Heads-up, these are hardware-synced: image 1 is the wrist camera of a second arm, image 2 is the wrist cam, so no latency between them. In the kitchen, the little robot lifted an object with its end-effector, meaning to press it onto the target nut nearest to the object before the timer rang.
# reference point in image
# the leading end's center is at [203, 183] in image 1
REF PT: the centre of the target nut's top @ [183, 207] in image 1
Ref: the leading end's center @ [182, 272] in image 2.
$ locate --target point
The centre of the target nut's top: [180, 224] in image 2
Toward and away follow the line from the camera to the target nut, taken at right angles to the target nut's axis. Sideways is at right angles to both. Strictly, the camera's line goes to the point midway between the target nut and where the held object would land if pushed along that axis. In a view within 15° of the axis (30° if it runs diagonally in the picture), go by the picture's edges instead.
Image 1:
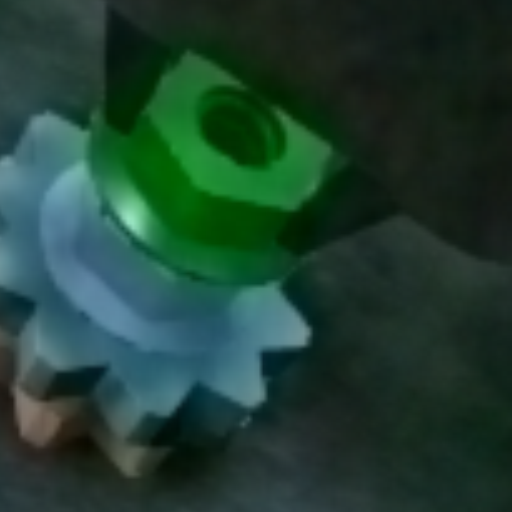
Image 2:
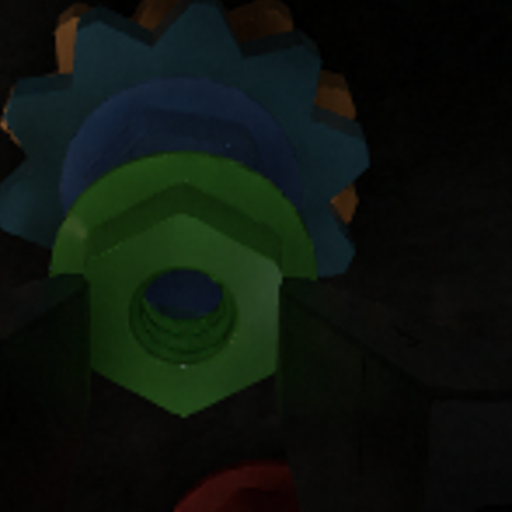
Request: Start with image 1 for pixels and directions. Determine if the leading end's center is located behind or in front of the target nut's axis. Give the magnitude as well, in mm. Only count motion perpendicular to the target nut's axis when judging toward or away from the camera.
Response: 2.9 mm in front

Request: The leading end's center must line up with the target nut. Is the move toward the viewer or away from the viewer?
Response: Away
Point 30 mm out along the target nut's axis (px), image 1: [282, 66]
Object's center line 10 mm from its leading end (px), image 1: [234, 137]
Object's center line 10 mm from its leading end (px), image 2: [182, 308]
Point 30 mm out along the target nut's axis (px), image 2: [182, 327]
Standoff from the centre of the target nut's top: 8.6 mm
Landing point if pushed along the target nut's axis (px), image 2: [182, 245]
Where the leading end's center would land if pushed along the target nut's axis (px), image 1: [176, 220]
